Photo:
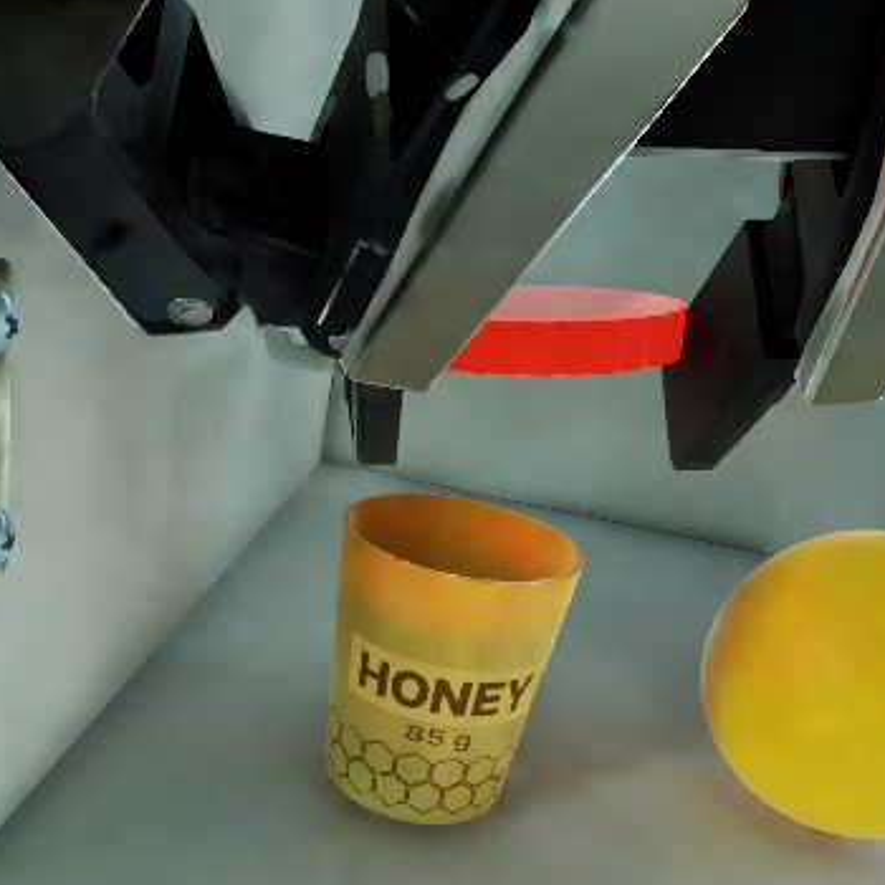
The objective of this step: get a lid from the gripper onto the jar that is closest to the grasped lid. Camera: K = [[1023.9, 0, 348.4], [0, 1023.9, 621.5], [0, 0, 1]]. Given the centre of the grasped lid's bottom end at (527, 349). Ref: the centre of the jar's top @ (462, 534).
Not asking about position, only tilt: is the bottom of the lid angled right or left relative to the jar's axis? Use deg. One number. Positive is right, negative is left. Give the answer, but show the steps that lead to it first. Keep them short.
Bottom at (527, 349)
10 mm back along its center line: (530, 286)
If it were straight, that would be at (540, 287)
The difference has a component of 10.0 px left
At about 6.18 px/mm, that's 10.0 / 6.18 = 1.6 mm
Its tail end leans asin(1.6 / 10) = 9° that way, so its bottom points right
Answer: 9

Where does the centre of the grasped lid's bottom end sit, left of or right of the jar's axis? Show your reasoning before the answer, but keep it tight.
Bottom at (527, 349), jar at (462, 534)
Gap along the axis ≈ 35.3 mm
Pushed straight on, it lands at (482, 544)
Its miss has a component of 21.9 px right
Scale that way ≈ 5.48 px/mm
Offset = 21.9 / 5.48 = 4.0 mm
Answer: right
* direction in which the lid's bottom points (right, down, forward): [0.01, 0.91, 0.41]
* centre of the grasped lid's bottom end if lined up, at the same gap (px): (504, 341)
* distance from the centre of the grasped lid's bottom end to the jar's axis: 5.4 mm
